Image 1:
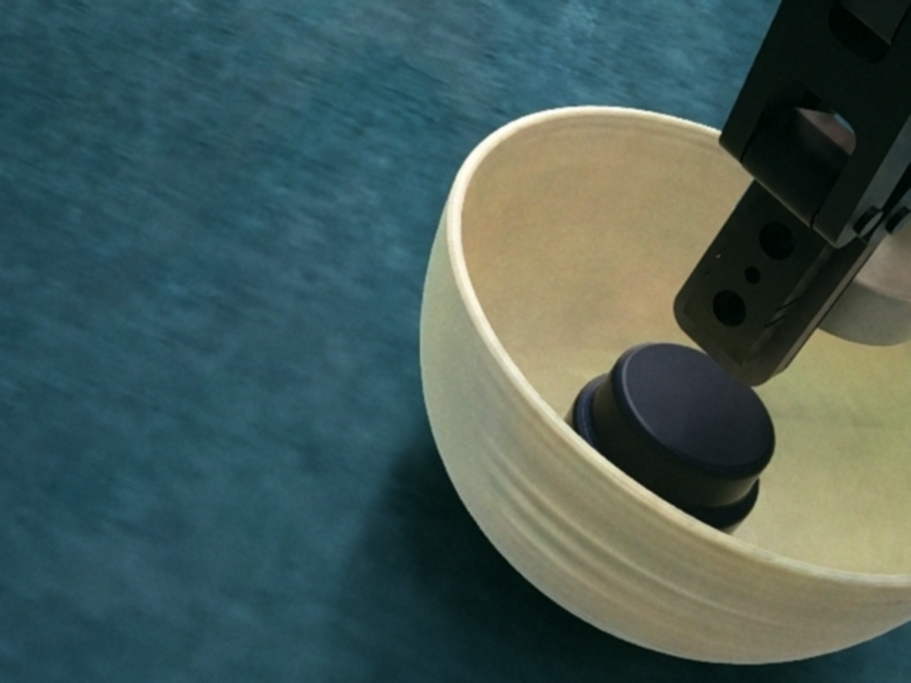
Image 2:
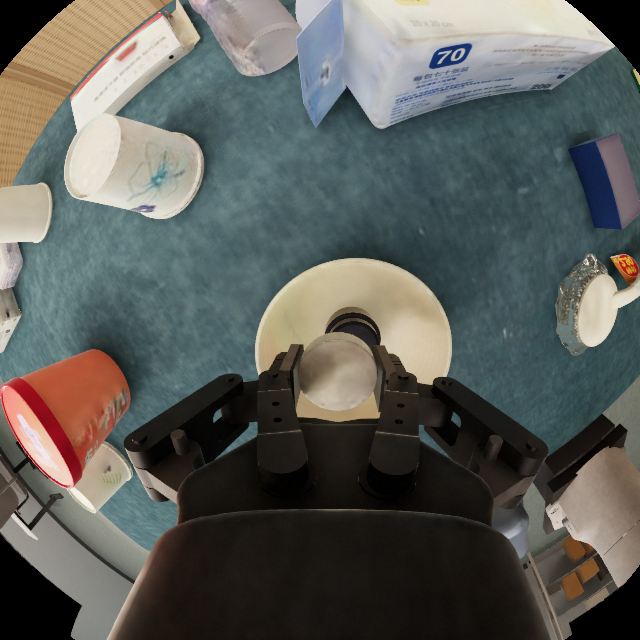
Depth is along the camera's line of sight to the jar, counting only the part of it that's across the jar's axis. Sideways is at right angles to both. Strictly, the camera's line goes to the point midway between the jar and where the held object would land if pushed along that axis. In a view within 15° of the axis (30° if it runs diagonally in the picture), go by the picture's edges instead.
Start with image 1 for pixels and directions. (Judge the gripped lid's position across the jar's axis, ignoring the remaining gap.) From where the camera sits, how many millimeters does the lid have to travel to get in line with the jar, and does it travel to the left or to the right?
5 mm, to the left
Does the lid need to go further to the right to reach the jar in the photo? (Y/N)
N
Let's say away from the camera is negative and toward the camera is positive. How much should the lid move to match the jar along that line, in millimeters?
+10 mm
